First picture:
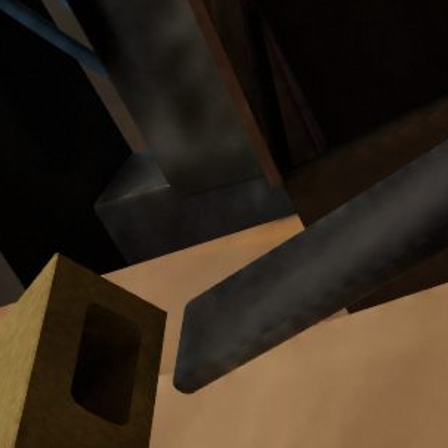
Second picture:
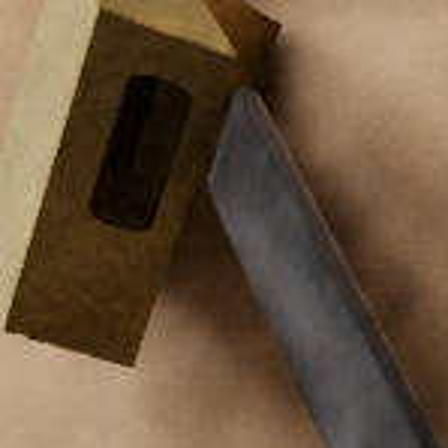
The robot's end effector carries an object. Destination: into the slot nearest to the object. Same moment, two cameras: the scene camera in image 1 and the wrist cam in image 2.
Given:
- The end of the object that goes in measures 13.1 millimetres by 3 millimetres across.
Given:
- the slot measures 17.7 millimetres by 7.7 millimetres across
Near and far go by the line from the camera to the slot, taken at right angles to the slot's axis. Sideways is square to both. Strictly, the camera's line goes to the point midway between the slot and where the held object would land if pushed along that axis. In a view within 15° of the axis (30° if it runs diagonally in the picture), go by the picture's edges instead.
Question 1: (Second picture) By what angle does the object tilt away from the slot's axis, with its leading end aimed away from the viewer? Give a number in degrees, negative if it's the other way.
-13

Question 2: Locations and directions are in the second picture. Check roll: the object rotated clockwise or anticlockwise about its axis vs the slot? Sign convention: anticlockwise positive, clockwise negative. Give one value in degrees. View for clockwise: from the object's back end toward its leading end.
4

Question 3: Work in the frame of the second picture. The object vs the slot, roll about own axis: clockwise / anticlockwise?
Anticlockwise
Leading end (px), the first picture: (184, 350)
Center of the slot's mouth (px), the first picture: (107, 362)
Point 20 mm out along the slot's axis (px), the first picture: (202, 255)
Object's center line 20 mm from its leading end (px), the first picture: (302, 280)
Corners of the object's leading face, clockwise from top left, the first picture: (182, 301), (200, 313), (187, 400), (168, 388)
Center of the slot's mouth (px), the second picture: (140, 155)
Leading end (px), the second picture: (230, 138)
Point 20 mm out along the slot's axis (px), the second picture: (161, 210)
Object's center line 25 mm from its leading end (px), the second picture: (287, 255)
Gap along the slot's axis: 3 mm
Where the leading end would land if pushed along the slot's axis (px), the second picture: (227, 132)
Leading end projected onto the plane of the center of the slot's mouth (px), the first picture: (173, 362)

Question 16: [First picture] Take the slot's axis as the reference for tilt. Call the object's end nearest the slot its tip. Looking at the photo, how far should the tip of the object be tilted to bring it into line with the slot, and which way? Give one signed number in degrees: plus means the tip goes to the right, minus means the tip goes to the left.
12°

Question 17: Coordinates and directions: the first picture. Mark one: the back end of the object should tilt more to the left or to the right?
left
